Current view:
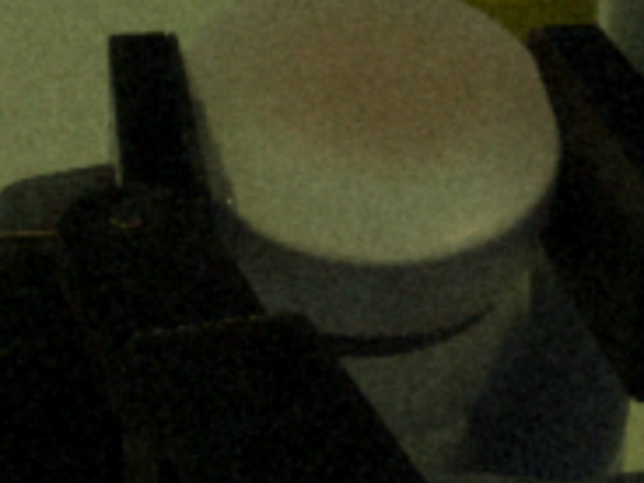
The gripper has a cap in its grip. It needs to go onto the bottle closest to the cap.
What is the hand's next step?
Swing the cap's back end 9° left, pivoting on its leading end. Then push it straight on.
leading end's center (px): [353, 181]
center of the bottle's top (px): [362, 222]
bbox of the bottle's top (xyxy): [203, 107, 525, 357]
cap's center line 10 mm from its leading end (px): [362, 118]
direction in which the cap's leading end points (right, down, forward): [0.04, 0.74, 0.68]
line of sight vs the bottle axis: 40°
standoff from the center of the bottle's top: 6.8 mm
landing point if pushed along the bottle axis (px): [358, 222]
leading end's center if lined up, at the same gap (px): [357, 181]
